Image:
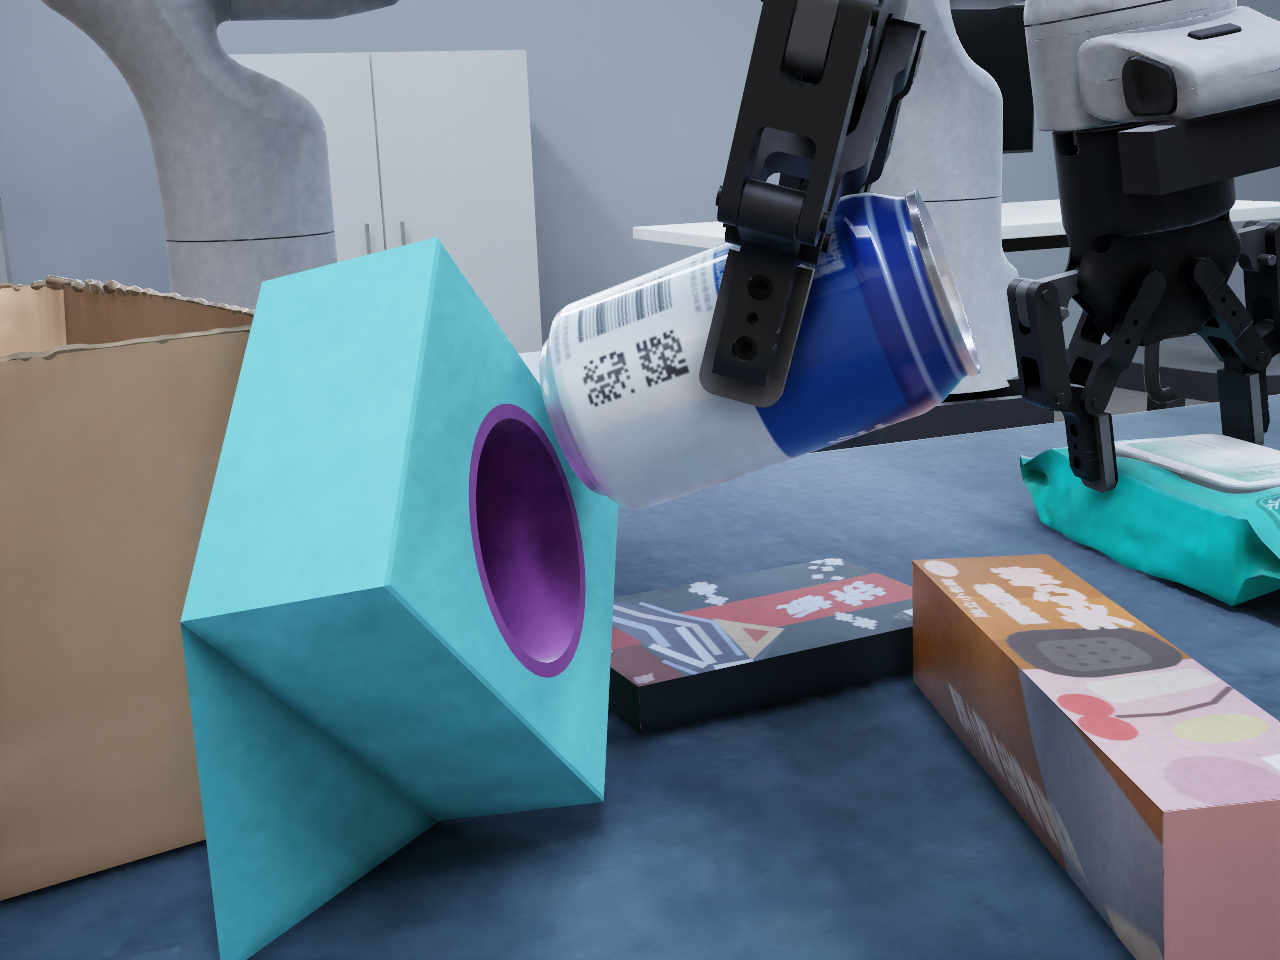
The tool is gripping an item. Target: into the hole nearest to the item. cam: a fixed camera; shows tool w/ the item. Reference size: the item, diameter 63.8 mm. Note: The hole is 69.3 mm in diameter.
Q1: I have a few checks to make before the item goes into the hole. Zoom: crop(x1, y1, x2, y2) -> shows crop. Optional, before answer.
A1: crop(360, 190, 1110, 940)
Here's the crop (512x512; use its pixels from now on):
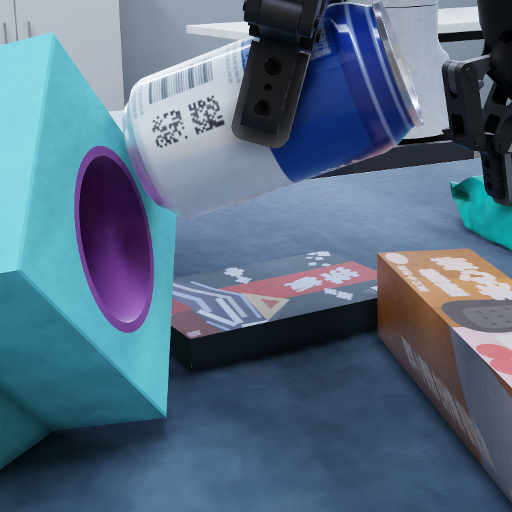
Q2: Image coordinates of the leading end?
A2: (148, 155)
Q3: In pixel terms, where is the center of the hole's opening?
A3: (117, 238)
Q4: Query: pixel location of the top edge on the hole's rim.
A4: (101, 155)
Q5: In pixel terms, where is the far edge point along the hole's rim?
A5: (146, 229)
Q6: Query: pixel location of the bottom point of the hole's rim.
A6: (133, 321)
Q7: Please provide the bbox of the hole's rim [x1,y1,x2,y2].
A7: [79, 156, 150, 322]
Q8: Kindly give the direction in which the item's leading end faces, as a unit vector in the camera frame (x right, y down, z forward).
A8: [-0.90, 0.31, 0.30]
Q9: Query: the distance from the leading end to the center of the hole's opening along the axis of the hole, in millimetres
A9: 10.8 mm
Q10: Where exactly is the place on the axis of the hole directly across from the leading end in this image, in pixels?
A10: (141, 234)
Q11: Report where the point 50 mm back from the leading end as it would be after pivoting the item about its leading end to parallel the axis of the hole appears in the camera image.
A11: (258, 132)
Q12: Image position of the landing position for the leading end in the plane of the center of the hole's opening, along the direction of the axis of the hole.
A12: (125, 160)
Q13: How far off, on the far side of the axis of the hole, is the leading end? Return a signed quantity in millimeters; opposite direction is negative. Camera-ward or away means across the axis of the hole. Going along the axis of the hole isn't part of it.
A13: 25.9
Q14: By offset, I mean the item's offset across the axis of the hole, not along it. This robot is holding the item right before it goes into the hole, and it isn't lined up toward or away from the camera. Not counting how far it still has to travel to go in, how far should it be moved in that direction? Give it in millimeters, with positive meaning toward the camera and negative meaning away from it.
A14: +25.9 mm
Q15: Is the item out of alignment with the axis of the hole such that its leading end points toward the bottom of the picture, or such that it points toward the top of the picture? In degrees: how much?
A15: down, 8°
